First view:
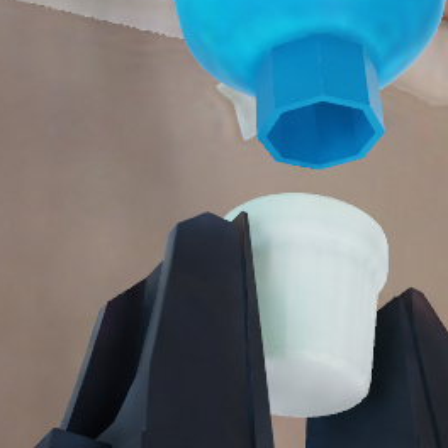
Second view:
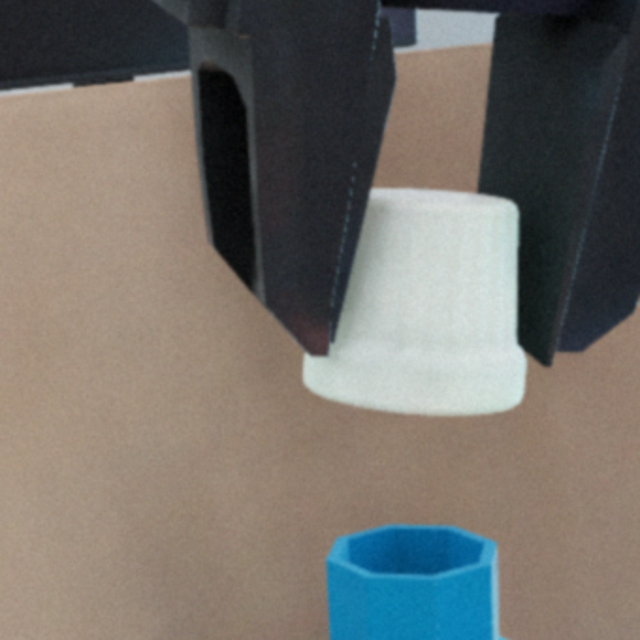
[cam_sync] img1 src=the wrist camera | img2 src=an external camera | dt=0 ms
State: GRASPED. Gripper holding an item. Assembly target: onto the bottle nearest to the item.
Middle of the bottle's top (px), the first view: [321, 134]
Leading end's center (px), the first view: [301, 240]
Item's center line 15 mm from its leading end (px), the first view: [296, 330]
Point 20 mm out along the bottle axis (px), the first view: [330, 243]
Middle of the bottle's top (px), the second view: [411, 550]
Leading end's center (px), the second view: [410, 394]
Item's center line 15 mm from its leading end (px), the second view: [421, 270]
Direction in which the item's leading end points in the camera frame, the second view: [-0.04, 0.98, 0.21]
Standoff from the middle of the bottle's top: 18.3 mm
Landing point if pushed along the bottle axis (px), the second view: [416, 538]
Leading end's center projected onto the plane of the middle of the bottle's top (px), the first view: [294, 142]

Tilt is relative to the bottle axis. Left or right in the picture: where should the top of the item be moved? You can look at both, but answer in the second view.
Left

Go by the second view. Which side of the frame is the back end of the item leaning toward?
Right

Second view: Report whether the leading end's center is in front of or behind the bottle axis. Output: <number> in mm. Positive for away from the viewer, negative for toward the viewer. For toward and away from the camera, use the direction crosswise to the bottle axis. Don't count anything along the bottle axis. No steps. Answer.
4.6

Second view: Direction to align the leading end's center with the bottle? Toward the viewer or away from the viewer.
Toward

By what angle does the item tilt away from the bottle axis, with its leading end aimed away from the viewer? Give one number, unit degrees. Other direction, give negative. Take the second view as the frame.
-2.8

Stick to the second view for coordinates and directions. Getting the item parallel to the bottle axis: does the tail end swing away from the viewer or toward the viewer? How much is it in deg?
2.8 degrees toward
